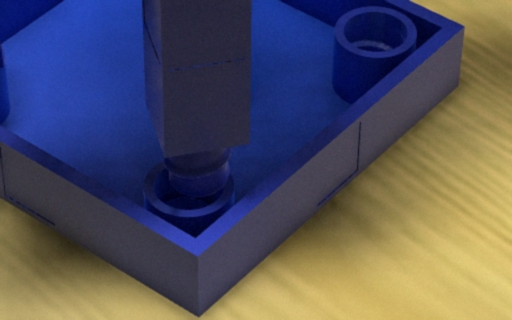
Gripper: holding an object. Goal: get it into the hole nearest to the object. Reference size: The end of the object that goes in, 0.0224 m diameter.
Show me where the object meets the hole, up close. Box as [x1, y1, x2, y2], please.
[50, 0, 330, 280]
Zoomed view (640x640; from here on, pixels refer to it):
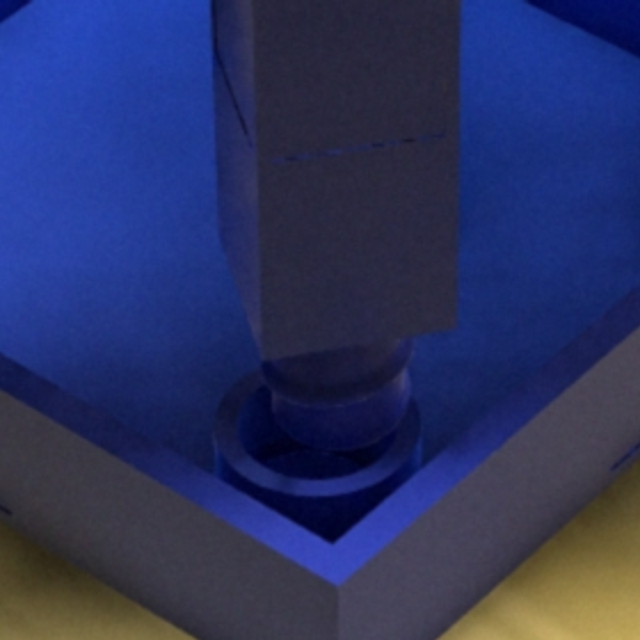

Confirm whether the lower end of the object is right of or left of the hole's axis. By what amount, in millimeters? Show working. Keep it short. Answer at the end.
Bottom at [339, 408], hole at [317, 424]
Gap along the axis ≈ 0.8 mm
Pushed straight in, it lands at [339, 412]
Its miss has a component of 22.1 px right
Scale that way ≈ 6.56 px/mm
Offset = 22.1 / 6.56 = 3.4 mm
So: 3.4 mm right

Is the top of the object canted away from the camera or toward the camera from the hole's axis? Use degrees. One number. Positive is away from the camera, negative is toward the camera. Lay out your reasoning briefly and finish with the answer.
If it were straight, the object would be seen about 47° from end-on
It's seen about 48° from end-on
Its top leans 48 - 47 = 1° away from the camera, so its bottom points toward the camera
So: 1

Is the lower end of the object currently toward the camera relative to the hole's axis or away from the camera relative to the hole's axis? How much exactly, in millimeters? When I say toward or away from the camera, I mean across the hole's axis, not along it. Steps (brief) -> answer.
Bottom at [339, 408], hole at [317, 424]
Gap along the axis ≈ 0.8 mm
Pushed straight in, it lands at [339, 412]
Its miss has a component of 11.6 px away from the camera
Scale that way ≈ 4.48 px/mm
Offset = 11.6 / 4.48 = 2.6 mm
So: 2.6 mm away

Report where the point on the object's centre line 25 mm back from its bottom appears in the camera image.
[337, 283]

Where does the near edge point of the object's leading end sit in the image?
[340, 453]

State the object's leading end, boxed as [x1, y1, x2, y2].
[272, 364, 405, 453]

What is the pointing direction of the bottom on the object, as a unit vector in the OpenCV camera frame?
[-0.01, 0.75, 0.66]

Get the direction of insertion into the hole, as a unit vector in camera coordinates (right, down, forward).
[-0.01, 0.74, 0.67]

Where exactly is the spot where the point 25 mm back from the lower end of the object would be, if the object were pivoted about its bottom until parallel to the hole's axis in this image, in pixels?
[337, 285]

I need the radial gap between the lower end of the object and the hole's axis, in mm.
4.2
